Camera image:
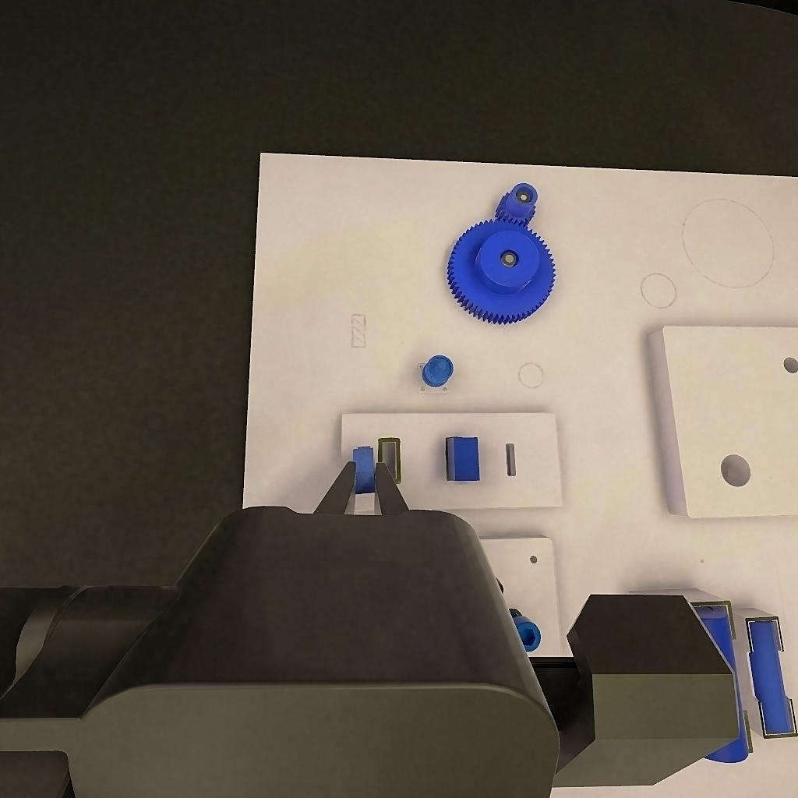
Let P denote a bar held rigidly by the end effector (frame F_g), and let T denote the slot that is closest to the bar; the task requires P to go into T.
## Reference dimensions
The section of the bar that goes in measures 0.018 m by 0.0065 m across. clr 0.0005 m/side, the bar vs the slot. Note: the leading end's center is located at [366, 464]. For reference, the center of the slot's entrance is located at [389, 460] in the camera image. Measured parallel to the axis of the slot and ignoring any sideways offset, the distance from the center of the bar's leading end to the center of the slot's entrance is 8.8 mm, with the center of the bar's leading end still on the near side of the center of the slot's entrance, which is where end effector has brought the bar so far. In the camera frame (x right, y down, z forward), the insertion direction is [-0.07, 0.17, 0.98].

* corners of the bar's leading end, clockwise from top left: [357, 447], [370, 445], [374, 480], [361, 482]
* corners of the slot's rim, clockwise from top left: [382, 441], [396, 441], [396, 479], [382, 479]
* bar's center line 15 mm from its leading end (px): [365, 473]
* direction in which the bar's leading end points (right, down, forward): [-0.06, -0.13, 0.99]
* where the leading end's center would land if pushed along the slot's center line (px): [366, 464]
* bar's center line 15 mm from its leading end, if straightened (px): [365, 463]

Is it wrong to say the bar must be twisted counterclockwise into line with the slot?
Yes

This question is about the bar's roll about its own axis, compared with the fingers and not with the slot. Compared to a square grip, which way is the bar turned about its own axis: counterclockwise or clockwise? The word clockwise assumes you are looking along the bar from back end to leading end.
counterclockwise

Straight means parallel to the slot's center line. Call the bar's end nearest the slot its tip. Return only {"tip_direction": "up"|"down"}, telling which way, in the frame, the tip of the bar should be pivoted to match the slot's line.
{"tip_direction": "down"}

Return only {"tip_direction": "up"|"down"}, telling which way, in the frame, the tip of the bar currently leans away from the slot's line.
{"tip_direction": "up"}

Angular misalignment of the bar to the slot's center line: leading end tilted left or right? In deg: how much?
1° right

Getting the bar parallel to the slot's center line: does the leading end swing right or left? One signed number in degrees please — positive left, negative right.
1

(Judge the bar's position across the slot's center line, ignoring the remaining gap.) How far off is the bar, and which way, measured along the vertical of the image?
2 mm toward the bottom

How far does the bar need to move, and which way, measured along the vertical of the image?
2 mm toward the top
